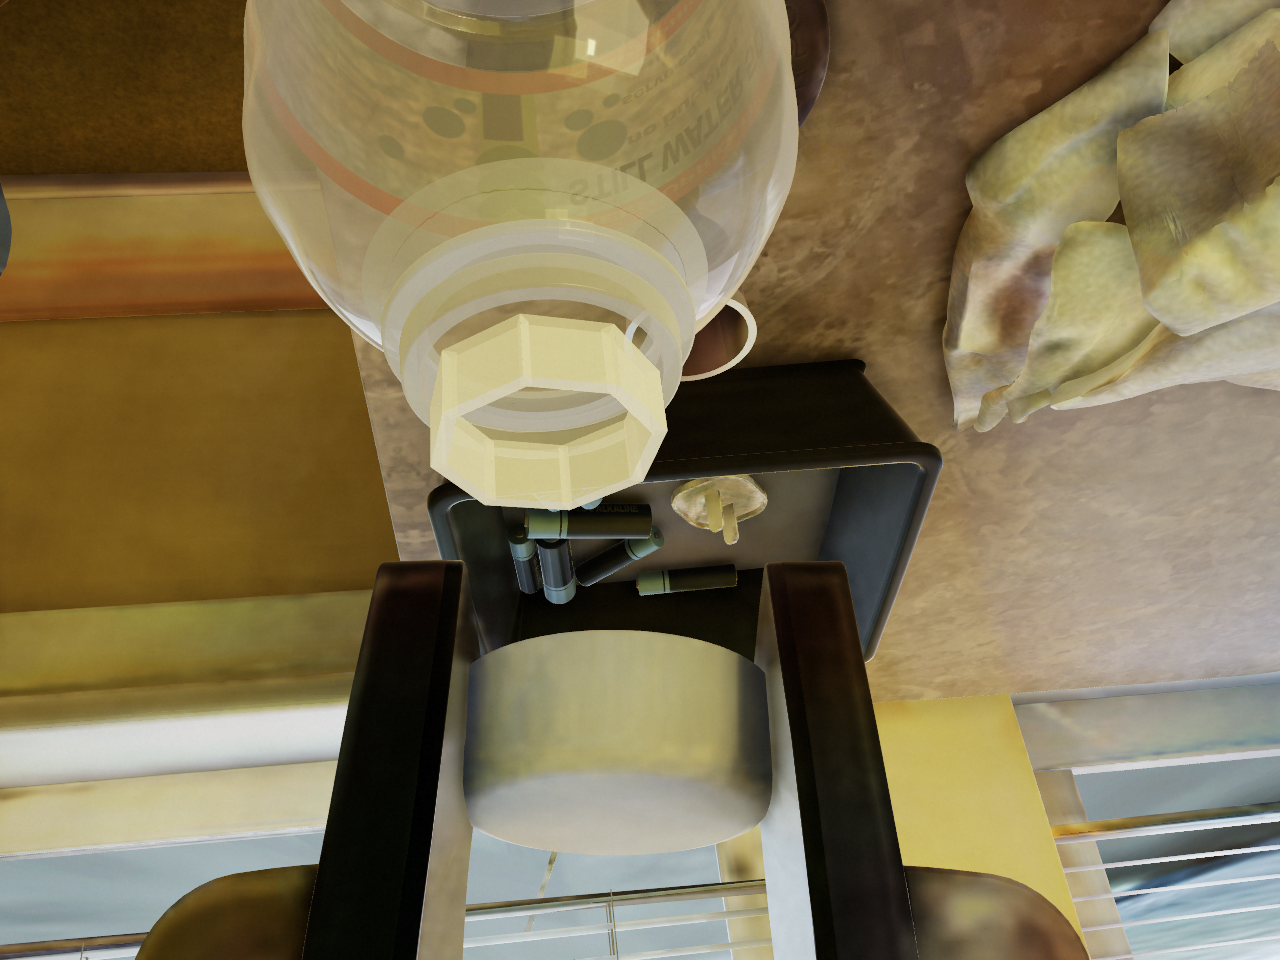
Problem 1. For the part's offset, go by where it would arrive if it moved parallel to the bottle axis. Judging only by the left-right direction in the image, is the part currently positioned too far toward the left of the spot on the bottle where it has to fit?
No
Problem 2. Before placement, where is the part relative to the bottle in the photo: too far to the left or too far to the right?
It's too far to the right.
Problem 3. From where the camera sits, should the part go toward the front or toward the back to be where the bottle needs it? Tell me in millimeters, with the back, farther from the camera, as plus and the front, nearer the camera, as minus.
-5.4 mm
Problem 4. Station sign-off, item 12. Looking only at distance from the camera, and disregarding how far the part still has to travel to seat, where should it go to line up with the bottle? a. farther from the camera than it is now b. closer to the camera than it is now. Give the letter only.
b
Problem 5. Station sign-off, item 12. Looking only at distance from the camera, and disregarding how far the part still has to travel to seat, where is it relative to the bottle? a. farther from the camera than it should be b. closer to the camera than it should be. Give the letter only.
a
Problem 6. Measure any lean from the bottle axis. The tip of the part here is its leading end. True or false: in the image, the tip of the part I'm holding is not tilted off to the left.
True
